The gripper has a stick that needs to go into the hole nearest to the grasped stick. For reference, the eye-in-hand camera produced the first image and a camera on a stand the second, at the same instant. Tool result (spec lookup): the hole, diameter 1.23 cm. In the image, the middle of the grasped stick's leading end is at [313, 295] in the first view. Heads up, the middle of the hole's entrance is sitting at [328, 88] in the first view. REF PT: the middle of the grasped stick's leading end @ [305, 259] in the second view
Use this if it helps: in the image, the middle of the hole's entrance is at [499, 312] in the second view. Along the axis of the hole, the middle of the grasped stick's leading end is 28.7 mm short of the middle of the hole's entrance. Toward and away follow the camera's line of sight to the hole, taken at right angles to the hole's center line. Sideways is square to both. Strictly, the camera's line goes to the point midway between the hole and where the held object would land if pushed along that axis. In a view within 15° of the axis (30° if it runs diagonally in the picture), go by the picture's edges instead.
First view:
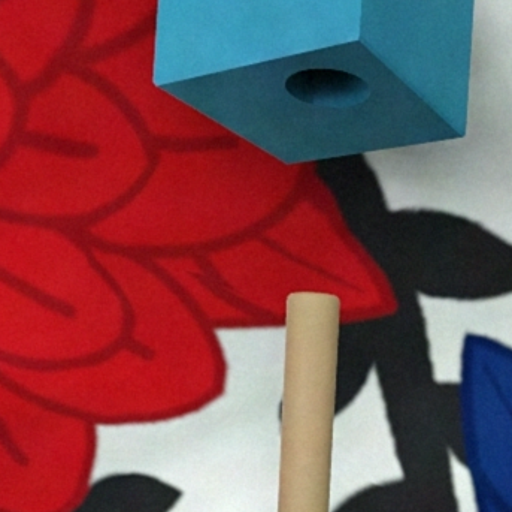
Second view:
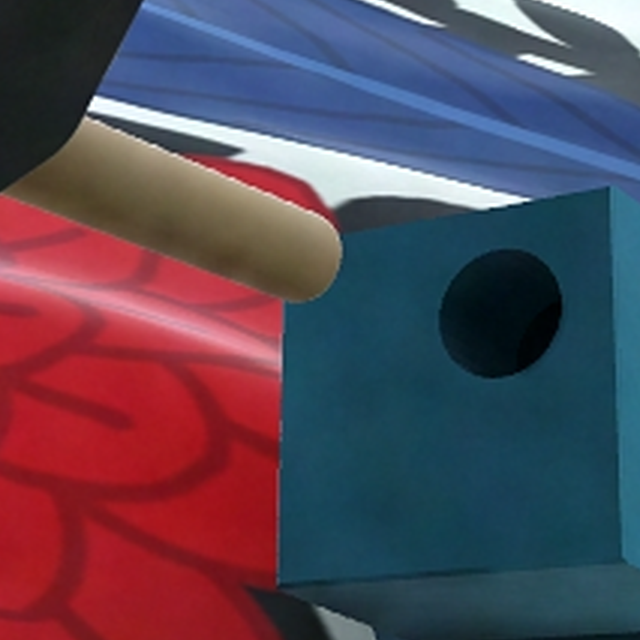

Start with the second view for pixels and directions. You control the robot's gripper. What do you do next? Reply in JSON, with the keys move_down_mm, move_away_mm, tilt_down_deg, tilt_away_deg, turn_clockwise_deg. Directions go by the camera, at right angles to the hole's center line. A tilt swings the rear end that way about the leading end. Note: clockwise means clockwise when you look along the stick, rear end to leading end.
{"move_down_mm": -4.4, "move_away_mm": -0.1, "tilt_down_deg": -5, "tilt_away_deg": 1, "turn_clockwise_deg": 0}

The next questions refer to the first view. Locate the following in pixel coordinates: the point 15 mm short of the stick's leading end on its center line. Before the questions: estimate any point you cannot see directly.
[308, 396]

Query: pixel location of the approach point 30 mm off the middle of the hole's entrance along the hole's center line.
[314, 298]

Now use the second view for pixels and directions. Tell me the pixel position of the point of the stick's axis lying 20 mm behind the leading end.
[161, 202]

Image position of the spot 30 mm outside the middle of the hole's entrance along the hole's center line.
[324, 209]

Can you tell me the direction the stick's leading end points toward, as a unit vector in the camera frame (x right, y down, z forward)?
[0.69, 0.28, 0.66]

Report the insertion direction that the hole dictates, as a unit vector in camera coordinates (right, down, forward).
[0.66, 0.36, 0.66]

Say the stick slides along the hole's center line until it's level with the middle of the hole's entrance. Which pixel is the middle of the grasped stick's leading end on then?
[474, 354]

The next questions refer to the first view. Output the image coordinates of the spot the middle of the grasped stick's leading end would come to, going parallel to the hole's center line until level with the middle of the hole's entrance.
[326, 101]
